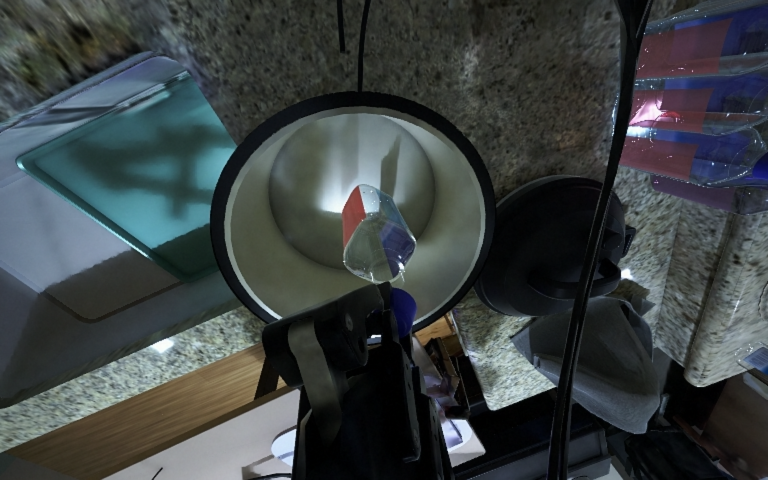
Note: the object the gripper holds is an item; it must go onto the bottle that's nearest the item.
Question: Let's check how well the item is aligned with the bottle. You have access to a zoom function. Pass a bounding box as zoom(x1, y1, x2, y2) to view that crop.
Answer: zoom(350, 270, 450, 370)
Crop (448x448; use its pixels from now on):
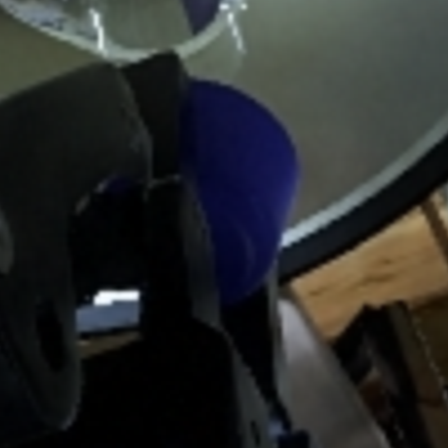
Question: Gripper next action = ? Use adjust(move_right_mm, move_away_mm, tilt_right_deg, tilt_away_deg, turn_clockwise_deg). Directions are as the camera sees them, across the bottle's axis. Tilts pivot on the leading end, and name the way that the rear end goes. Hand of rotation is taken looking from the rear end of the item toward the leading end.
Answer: adjust(-0.1, -0.2, 24, 6, 0)
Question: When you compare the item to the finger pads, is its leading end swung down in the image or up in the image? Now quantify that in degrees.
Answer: Can't tell exactly from this view: somewhere between 32° up and 25° down. I'd look again from closer, or from another side.
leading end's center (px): (202, 155)
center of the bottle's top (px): (174, 58)
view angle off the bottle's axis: 38°
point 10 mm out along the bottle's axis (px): (184, 93)
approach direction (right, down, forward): [-0.15, -0.46, 0.87]
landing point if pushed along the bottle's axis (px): (175, 58)
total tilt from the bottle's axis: 24°
